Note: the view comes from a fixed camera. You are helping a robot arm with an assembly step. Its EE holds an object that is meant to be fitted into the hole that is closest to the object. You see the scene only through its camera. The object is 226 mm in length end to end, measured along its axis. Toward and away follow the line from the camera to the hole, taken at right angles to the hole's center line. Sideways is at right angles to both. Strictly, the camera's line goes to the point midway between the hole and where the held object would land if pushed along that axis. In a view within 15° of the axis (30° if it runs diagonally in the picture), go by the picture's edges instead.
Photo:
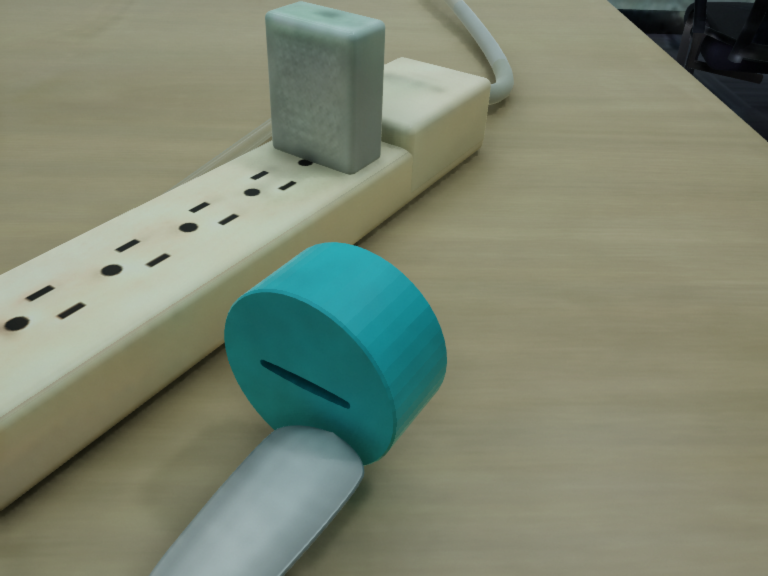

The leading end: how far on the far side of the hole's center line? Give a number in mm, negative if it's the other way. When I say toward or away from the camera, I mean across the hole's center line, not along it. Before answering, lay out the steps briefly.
Leading end at (334, 435), hole at (303, 383)
Gap along the axis ≈ 2.0 mm
Pushed straight in, it lands at (339, 429)
Its miss has a component of 6.8 px away from the camera
Scale that way ≈ 2.69 px/mm
Offset = 6.8 / 2.69 = 2.5 mm
Final answer: 2.5

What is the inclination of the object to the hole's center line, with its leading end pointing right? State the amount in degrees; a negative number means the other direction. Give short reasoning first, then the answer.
Leading end at (334, 435)
20 mm back along its center line: (273, 506)
If it were straight, that would be at (271, 502)
The difference has a component of 3.9 px right
At about 5.34 px/mm, that's 3.9 / 5.34 = 0.7 mm
Its rear end leans asin(0.7 / 20) = 2° that way, so its leading end points left
Final answer: -2

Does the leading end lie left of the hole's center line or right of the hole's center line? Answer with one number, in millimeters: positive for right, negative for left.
12.0
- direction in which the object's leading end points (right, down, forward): [0.52, -0.53, 0.67]
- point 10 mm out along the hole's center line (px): (272, 413)
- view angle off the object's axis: 60 degrees
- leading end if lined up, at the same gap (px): (297, 389)
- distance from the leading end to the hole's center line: 12.3 mm
